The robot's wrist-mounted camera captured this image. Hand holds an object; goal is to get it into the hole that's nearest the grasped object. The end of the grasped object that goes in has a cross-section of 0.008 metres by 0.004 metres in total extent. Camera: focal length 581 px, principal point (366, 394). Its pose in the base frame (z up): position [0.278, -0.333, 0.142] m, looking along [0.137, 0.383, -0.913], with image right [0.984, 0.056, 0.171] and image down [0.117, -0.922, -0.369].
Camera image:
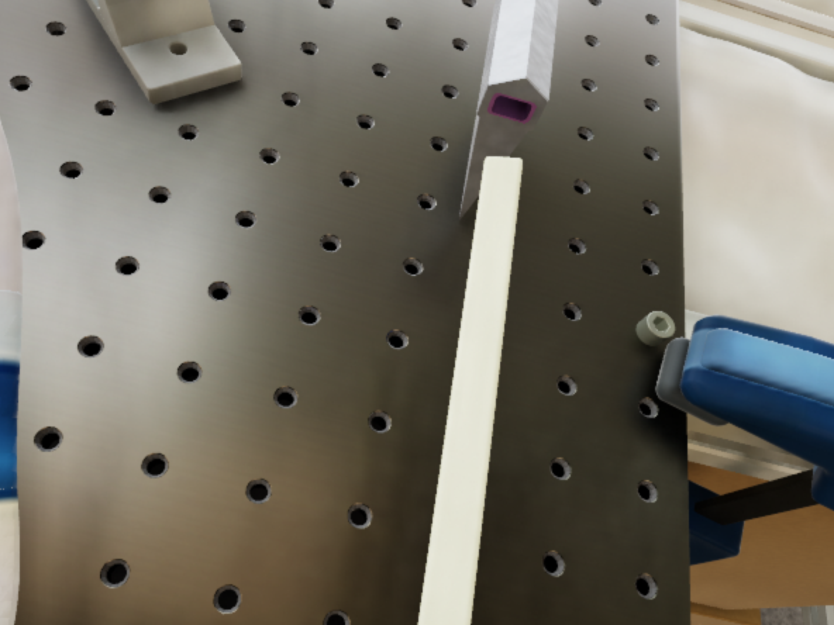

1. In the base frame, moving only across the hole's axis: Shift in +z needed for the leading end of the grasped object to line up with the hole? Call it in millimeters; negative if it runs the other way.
-8.1
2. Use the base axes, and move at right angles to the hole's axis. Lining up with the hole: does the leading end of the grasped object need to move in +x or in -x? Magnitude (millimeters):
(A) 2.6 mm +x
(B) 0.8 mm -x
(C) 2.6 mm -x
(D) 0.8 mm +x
A
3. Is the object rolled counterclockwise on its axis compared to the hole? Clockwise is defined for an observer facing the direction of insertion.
yes
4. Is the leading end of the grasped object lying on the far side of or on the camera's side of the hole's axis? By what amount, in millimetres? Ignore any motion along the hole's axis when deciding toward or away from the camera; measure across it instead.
camera's side, 8.6 mm
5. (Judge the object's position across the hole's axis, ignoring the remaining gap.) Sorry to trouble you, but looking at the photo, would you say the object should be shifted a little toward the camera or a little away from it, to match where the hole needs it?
away
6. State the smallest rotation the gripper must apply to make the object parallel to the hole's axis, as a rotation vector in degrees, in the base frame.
[-3, 0, -1]
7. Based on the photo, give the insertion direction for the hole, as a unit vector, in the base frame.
[0.14, 0.99, 0.00]
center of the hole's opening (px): (511, 108)
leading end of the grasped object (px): (503, 162)
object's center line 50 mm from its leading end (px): (476, 372)
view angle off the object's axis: 46°
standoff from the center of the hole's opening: 27.0 mm
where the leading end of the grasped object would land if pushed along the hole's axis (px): (514, 76)
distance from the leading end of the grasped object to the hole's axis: 8.6 mm
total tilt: 3°
